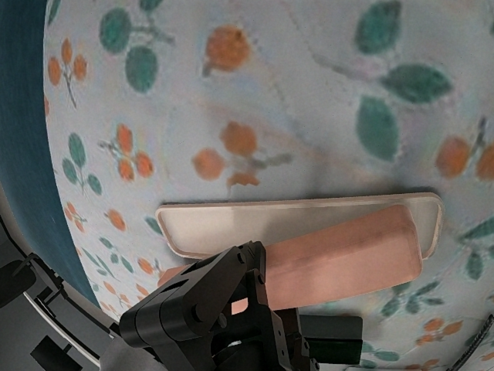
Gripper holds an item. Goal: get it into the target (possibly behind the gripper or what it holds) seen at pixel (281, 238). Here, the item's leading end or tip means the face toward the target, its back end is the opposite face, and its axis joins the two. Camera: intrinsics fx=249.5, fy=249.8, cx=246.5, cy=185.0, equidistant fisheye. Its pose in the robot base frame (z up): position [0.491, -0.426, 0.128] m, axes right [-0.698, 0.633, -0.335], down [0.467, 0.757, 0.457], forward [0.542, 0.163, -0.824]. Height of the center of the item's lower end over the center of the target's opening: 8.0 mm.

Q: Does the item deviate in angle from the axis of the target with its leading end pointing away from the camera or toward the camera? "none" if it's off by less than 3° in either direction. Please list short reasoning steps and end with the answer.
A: If it were straight, the item would be seen about 50° from end-on
It's seen about 46° from end-on
Its back end leans 50 - 46 = 4° toward the camera, so its leading end points away from the camera
Final answer: away

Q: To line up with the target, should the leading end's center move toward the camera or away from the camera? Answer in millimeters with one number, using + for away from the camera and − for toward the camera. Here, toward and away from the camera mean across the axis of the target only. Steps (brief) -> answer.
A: Leading end at (269,273), target at (281,238)
Gap along the axis ≈ 8.0 mm
Pushed straight in, it lands at (272,265)
Its miss has a component of 28.7 px away from the camera
Scale that way ≈ 1.03 px/mm
Offset = 28.7 / 1.03 = 27.9 mm
Final answer: -27.9

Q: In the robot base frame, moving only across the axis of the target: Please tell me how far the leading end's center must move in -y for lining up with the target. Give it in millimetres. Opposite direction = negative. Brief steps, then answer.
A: Move right ≈ -0.3 mm, along [-0.61, 0.79, 0.00]
Move away from the camera ≈ -27.8 mm, along [0.79, 0.61, 0.00]
y: -0.3 × 0.79 + -27.8 × 0.61 = -17.2 mm
Final answer: 17.2

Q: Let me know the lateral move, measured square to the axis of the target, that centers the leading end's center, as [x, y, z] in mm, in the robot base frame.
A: [-21.9, -17.2, 0.0]

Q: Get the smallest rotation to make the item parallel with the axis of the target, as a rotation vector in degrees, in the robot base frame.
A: [-3, 3, 0]

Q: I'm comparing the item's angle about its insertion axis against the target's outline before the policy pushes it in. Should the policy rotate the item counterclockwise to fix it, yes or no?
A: No.

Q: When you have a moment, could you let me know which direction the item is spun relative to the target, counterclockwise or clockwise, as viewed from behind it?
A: Counterclockwise
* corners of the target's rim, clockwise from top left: (154,210), (443,199), (431,259), (174,254)
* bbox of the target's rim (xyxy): [154, 199, 443, 259]
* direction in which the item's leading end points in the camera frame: [0.32, -0.40, 0.86]
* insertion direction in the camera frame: [0.33, -0.46, 0.82]
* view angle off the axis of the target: 41°
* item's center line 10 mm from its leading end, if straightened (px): (265,283)
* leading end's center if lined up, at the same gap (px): (278,245)
